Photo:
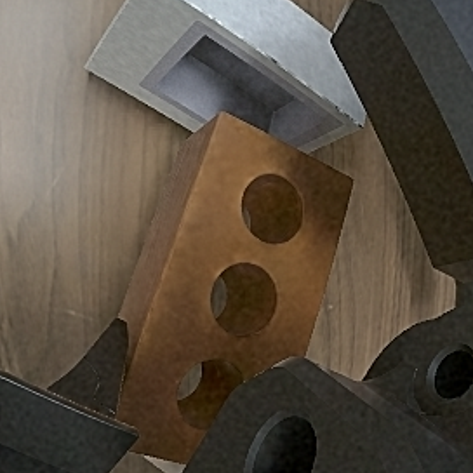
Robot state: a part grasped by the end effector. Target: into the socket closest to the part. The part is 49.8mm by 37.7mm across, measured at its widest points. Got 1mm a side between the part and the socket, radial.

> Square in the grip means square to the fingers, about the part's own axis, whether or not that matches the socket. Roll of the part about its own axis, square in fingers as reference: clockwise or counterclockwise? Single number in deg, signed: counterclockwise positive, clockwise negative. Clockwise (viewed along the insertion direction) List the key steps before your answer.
Across its leading end, its midline runs from (199, 127) to (323, 188)
Square in the fingers, that would run from (199, 127) to (322, 188)
So it's rolled about 1° counterclockwise
=> +1
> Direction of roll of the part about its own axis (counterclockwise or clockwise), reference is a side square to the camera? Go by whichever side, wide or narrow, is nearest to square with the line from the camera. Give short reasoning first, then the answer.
Across its leading end, its midline runs from (199, 127) to (323, 188)
Square to the camera, that would run from (194, 137) to (334, 182)
So it's rolled about 22° clockwise
=> Clockwise
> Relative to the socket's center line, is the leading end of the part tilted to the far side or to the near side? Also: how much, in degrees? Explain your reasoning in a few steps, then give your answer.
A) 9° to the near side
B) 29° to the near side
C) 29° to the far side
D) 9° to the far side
If it were straight, the part would be seen about 59° from end-on
It's seen about 68° from end-on
Its rear end leans 68 - 59 = 9° to the far side, so its leading end points to the near side
=> A
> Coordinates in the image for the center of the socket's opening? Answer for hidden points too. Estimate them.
(237, 101)
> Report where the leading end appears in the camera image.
(264, 159)
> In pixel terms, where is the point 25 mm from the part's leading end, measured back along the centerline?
(242, 227)
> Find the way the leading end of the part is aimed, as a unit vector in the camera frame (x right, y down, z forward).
[0.32, -0.92, 0.21]
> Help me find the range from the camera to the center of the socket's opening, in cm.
17.8 cm
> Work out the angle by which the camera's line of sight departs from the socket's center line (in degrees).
53
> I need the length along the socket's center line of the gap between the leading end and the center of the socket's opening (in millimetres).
19.5
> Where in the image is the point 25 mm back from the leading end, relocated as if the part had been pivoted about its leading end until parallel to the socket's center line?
(243, 224)
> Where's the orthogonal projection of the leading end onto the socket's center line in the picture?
(220, 145)
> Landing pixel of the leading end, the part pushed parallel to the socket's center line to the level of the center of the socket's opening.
(278, 115)
